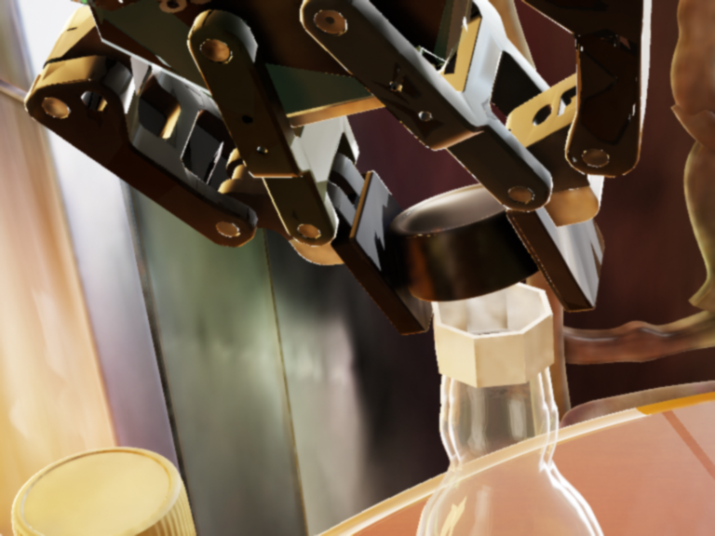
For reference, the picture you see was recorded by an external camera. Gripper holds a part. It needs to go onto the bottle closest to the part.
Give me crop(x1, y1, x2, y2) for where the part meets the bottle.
crop(360, 130, 610, 380)
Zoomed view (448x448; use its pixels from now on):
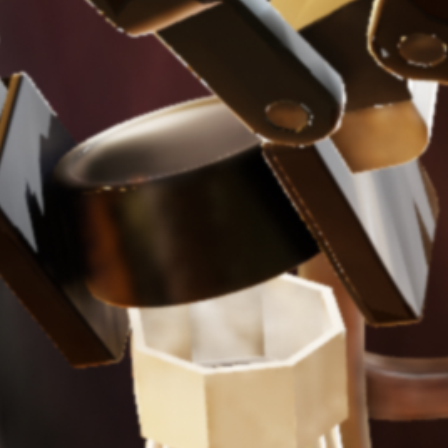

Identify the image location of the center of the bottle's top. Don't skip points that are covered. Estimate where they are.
(234, 317)

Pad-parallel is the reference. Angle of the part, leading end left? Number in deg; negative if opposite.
1

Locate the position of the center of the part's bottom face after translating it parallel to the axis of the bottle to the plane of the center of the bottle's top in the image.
(219, 326)

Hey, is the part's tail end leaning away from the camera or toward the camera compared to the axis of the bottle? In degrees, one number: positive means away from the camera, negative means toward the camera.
9

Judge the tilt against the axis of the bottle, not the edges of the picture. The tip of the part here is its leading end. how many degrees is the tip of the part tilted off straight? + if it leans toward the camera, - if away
+9°

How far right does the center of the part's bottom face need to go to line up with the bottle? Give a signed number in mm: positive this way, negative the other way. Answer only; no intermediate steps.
2

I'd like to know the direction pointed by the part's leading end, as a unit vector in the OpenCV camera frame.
[0.30, 0.91, 0.29]

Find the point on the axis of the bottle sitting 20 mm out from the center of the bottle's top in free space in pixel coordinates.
(226, 183)

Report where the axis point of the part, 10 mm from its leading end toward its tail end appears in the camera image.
(194, 186)

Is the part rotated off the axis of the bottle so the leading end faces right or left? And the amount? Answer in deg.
12 degrees right

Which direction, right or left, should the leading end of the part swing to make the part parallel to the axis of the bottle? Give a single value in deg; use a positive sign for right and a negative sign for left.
-12

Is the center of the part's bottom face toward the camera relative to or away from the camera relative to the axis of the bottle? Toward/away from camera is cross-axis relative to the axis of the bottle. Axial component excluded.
toward

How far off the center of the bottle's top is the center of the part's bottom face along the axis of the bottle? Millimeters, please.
11 mm
